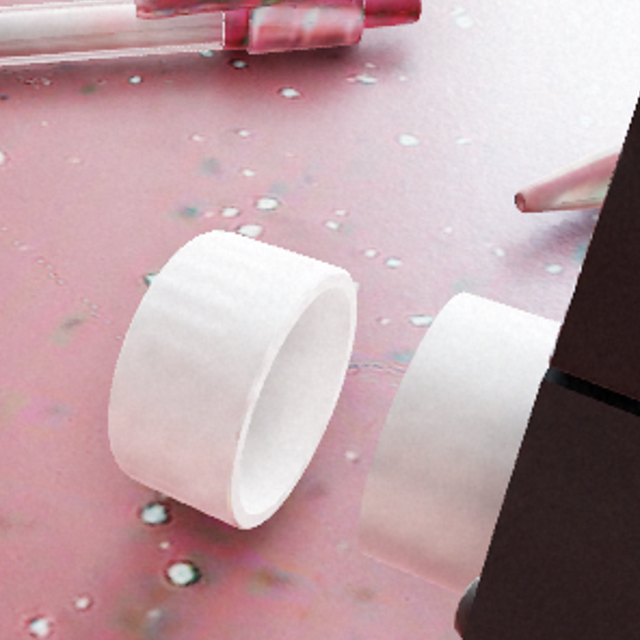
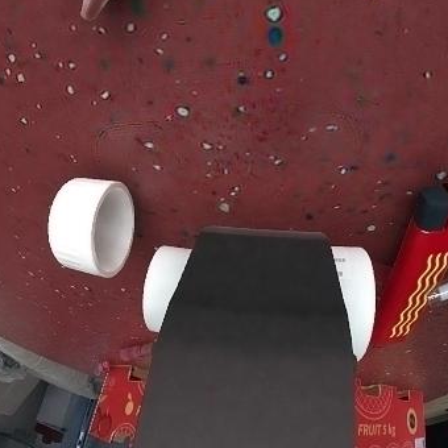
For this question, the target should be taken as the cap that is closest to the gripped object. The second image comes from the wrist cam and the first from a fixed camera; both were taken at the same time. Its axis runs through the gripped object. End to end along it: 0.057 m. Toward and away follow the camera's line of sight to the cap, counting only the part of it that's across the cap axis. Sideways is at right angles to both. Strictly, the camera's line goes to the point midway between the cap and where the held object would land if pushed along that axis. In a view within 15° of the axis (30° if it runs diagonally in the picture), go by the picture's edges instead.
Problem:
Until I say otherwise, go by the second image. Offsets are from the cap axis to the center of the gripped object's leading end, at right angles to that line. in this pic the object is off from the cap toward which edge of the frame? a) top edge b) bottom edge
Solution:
b

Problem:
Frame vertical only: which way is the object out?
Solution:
Toward the bottom
